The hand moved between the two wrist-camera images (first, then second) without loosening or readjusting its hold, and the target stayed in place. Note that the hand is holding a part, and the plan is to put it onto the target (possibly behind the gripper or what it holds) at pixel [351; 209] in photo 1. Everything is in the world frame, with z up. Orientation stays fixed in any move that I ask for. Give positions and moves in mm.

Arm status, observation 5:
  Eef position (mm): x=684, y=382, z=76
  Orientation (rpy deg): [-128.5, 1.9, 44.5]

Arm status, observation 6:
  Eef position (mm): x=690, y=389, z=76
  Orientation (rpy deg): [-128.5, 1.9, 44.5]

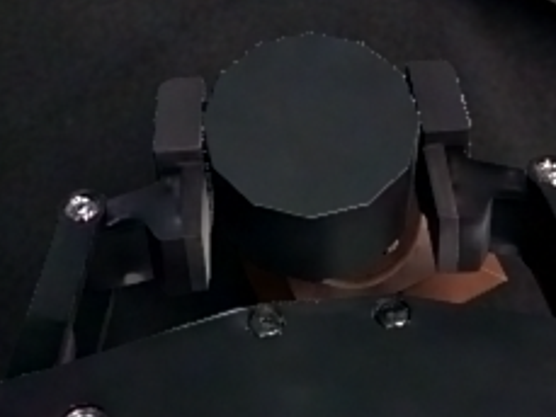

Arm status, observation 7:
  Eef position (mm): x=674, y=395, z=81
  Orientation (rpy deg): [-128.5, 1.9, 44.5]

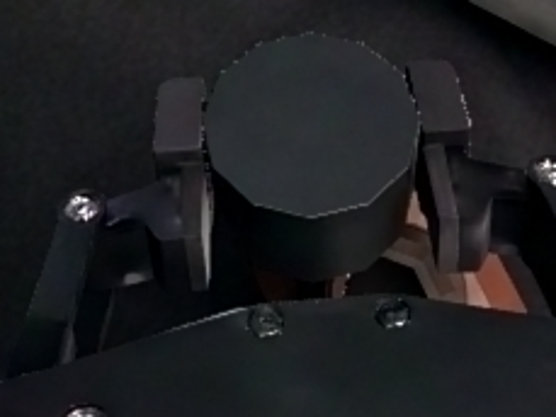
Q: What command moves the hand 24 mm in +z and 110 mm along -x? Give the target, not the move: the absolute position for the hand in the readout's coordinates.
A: x=564, y=395, z=105

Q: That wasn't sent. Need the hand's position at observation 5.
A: x=684, y=382, z=76
